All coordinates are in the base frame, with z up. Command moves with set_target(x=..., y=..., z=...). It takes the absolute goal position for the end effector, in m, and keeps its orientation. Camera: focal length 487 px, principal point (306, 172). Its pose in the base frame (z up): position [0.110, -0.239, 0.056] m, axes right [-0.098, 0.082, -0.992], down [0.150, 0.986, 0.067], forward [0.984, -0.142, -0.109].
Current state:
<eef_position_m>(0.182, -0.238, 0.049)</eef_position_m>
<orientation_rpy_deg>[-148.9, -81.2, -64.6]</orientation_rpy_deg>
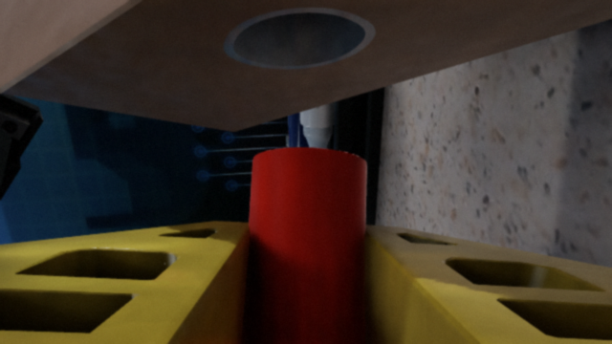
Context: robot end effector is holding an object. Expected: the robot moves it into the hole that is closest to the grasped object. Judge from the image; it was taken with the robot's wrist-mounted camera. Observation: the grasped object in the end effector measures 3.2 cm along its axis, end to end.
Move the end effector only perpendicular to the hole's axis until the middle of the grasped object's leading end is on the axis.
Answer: set_target(x=0.181, y=-0.238, z=0.049)
